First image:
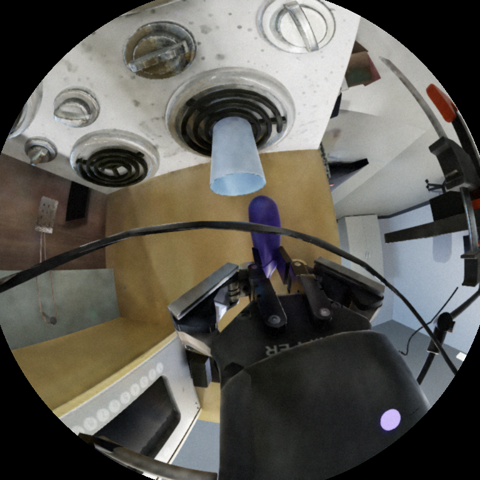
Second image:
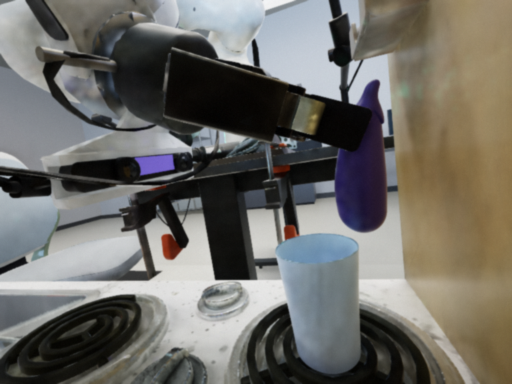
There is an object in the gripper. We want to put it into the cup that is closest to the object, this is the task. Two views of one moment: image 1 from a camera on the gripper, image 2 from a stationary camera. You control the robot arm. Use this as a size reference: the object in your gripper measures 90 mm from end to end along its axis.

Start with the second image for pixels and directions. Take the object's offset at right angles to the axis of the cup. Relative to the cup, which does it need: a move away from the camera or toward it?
toward

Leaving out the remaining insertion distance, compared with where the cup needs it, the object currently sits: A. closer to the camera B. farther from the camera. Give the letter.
B

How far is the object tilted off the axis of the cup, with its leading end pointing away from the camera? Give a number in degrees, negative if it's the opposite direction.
0

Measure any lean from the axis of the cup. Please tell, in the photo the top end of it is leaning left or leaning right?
right

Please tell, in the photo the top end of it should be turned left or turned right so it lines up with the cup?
left

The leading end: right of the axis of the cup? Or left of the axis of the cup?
right

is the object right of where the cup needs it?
yes
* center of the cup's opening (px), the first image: (238, 185)
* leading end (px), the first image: (261, 195)
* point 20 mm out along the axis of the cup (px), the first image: (240, 207)
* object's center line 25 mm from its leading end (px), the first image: (263, 219)
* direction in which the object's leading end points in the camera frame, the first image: [-0.10, -0.99, 0.02]
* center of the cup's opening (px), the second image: (314, 246)
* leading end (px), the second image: (363, 231)
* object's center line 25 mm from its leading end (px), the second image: (362, 193)
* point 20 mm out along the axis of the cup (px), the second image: (310, 213)
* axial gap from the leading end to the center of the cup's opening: 1.1 mm
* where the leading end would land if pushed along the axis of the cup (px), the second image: (363, 233)
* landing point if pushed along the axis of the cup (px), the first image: (260, 194)
